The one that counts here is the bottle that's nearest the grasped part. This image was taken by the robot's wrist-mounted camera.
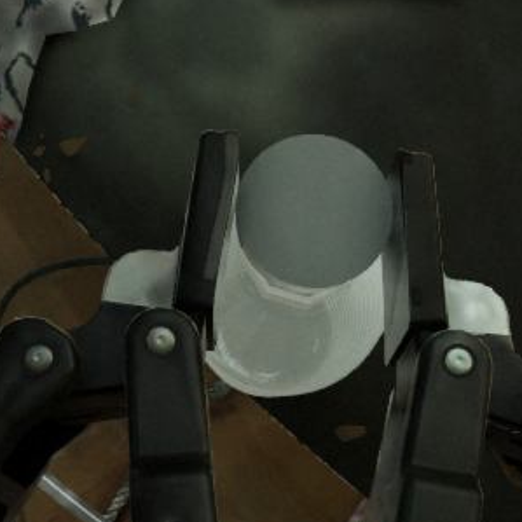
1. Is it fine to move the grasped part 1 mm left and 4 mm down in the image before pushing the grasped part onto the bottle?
Not yet. Swing the grasped part's tail end 4° up in the image, pivoting on its bottom. Then make that move, and guide it straight on.
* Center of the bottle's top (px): (302, 245)
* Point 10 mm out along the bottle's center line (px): (306, 234)
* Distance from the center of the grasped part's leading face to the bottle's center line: 4 mm
